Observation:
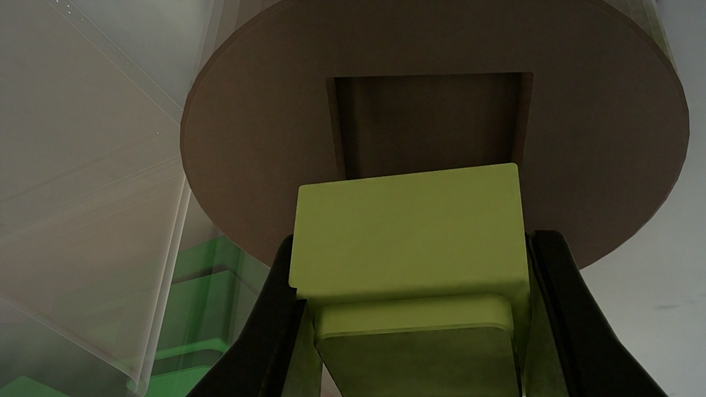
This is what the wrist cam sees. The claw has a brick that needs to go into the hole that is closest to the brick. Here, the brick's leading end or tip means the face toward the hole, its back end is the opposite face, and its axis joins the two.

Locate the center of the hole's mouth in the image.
[428, 176]
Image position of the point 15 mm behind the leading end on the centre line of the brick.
[430, 344]
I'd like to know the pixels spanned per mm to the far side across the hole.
3.6
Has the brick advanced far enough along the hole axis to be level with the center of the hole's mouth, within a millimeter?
No
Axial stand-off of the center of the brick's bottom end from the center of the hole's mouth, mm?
19 mm
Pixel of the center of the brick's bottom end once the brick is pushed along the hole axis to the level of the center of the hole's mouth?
[427, 178]
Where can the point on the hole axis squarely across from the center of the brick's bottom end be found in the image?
[431, 261]
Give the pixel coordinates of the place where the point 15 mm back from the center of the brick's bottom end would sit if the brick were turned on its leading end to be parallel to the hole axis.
[431, 343]
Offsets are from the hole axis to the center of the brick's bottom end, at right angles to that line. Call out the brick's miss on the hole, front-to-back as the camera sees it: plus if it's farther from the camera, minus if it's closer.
+1 mm
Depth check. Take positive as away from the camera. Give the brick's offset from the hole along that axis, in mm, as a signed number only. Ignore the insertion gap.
+1
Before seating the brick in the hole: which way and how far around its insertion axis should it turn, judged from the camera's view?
clockwise 8.8°
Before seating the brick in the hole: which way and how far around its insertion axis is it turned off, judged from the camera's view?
counterclockwise 8.8°
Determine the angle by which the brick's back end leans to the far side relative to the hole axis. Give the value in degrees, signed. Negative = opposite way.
1.3
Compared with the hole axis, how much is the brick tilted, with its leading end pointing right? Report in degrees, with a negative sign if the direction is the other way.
0.7
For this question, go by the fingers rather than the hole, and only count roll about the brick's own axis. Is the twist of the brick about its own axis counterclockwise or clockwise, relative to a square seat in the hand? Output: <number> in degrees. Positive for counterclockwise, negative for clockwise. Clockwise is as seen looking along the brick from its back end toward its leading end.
8.0
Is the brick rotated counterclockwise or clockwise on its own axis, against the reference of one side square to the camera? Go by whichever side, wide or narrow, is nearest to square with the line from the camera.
Counterclockwise
